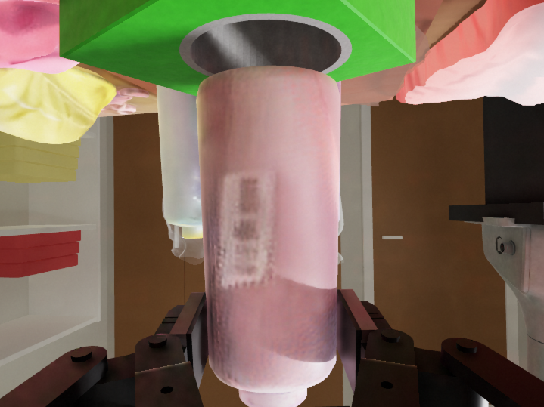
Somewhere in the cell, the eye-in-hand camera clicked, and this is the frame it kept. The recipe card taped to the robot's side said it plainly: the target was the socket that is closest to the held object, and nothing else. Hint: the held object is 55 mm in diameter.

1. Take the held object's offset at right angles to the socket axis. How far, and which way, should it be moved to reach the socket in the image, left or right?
1 mm left
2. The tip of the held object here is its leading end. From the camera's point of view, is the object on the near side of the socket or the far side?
The far side.
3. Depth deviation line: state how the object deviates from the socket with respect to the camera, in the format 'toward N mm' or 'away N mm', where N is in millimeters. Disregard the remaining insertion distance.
away 3 mm
